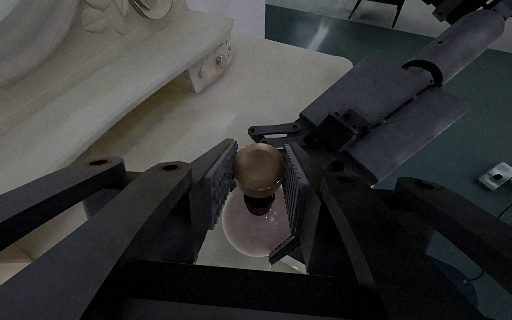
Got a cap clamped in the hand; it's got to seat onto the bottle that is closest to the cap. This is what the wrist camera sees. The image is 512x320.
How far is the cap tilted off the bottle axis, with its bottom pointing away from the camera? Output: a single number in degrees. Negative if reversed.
0

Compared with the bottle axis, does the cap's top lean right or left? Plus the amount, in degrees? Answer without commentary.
Right, 1 degree

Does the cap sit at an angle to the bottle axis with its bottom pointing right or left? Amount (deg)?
Left, 1 degree

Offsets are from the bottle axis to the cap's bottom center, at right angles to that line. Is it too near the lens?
No

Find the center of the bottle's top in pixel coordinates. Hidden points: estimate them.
(259, 192)

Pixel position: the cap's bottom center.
(258, 175)

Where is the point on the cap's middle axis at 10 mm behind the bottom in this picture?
(258, 168)

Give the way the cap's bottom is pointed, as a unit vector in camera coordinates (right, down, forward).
[0.00, 0.49, 0.87]

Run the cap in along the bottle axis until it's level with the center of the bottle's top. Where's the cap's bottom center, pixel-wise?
(258, 188)

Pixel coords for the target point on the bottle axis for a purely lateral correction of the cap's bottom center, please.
(259, 179)

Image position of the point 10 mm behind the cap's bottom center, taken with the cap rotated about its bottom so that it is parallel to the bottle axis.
(258, 168)
